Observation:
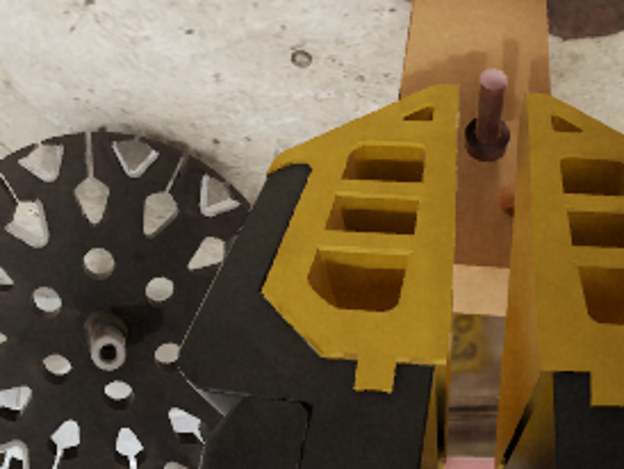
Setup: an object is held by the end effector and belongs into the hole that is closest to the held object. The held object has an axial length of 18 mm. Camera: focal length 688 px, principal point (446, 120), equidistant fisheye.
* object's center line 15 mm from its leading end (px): (490, 91)

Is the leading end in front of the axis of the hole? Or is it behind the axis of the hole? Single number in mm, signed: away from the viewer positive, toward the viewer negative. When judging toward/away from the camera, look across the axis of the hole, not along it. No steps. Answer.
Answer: -6.4

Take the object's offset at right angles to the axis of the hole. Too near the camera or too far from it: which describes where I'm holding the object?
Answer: Too near the camera.
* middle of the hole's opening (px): (518, 200)

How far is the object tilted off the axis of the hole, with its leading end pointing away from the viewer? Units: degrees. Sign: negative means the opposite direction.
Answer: 2
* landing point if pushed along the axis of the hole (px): (474, 216)
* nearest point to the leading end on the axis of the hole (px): (537, 125)
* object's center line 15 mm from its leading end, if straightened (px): (495, 90)
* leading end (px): (486, 143)
